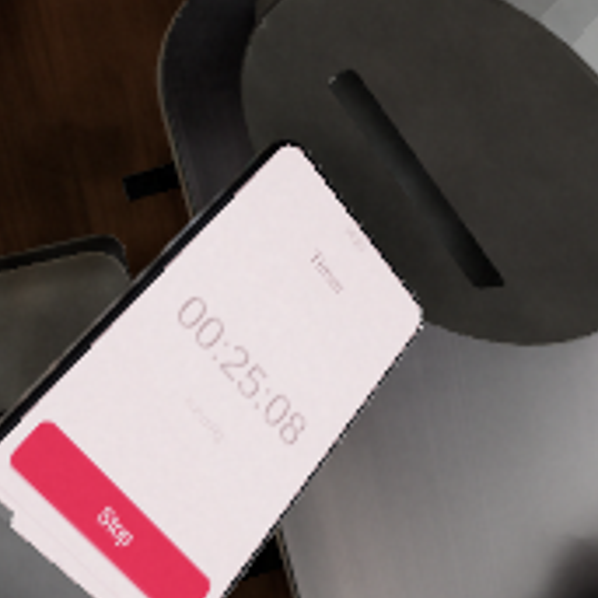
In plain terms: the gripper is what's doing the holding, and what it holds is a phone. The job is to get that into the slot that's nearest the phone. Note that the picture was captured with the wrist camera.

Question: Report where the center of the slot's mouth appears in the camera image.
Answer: (418, 186)
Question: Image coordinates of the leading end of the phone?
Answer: (356, 228)
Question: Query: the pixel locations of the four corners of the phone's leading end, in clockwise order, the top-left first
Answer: (281, 145), (299, 136), (426, 306), (406, 309)
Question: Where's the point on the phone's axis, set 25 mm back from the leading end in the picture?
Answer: (310, 282)
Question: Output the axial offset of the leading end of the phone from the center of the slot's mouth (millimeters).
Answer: 10.2
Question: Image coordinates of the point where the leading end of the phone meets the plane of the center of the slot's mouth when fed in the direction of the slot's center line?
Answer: (374, 206)
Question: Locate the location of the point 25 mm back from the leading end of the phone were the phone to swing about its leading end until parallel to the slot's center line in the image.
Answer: (307, 283)
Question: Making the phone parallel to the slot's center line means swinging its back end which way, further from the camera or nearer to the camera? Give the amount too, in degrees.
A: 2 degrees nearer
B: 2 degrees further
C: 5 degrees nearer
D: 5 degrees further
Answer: D
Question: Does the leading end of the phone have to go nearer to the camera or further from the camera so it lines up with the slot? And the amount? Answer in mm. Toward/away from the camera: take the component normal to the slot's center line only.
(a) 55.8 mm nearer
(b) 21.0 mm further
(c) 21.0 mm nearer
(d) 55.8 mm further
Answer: c
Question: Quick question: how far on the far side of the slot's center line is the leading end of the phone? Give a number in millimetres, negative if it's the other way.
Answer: 21.0
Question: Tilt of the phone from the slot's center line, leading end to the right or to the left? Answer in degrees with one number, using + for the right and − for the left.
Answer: -1
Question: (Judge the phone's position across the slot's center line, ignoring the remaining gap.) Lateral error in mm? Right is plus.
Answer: -6.0 mm
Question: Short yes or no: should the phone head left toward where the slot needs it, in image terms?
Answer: No
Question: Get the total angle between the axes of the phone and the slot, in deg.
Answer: 5
